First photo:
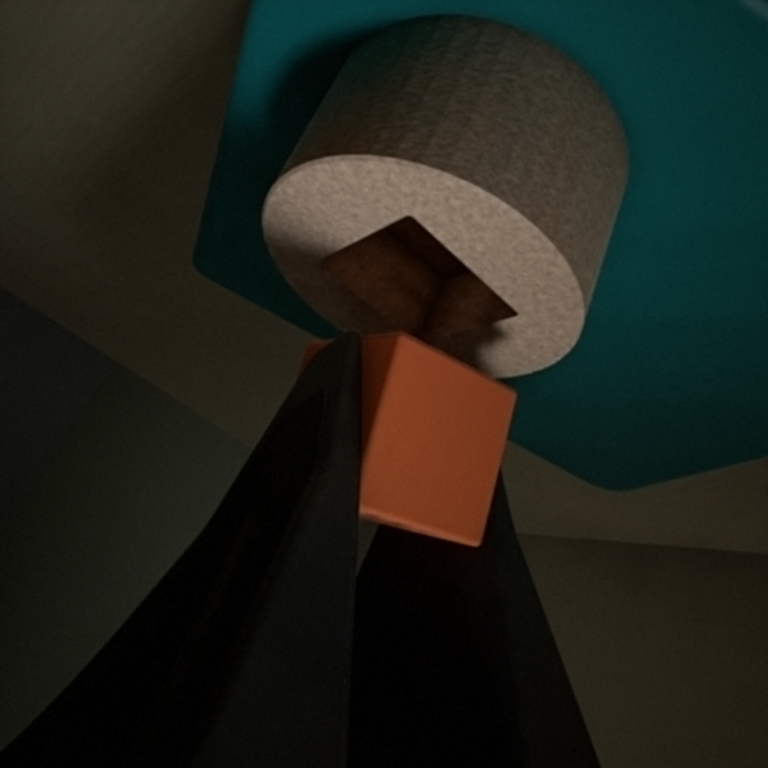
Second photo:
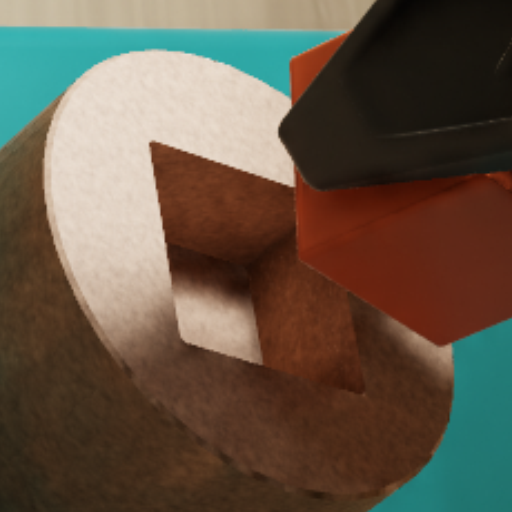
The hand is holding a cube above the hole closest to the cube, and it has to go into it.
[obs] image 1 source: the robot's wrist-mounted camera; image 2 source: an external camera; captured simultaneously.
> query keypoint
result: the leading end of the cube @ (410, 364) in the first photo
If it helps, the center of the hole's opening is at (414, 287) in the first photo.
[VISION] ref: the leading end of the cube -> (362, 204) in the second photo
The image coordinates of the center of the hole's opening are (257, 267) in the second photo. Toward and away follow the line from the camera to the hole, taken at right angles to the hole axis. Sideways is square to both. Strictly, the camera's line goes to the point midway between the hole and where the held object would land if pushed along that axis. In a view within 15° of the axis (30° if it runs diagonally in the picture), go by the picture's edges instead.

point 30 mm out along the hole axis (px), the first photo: (357, 417)
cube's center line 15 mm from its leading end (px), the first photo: (389, 440)
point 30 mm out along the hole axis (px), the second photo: (407, 144)
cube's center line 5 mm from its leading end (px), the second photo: (394, 190)
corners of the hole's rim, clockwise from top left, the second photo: (147, 138), (329, 198), (366, 396), (180, 340)
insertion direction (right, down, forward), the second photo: [-0.60, 0.53, 0.60]
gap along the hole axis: 15 mm
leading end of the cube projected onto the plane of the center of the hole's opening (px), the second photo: (286, 266)
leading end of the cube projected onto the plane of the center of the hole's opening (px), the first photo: (437, 300)
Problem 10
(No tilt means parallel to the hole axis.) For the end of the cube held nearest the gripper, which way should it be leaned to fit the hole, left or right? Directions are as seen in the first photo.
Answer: left
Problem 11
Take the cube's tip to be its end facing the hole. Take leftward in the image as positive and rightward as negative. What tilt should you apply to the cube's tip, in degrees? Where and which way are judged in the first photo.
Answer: -7°
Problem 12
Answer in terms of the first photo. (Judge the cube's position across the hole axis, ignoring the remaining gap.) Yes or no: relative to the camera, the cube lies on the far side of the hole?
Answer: Yes
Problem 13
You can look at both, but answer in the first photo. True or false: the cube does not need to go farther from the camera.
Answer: True
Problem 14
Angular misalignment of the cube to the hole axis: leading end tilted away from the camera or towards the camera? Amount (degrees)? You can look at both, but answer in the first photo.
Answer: 12° towards
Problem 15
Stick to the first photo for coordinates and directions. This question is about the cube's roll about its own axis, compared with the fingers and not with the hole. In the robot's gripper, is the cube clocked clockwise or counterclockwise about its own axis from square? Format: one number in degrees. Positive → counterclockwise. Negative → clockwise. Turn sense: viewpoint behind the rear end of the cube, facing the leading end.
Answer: 0
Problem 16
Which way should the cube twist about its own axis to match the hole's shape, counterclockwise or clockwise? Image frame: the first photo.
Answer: counterclockwise
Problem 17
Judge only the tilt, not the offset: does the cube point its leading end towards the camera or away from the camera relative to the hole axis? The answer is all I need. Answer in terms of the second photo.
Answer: towards
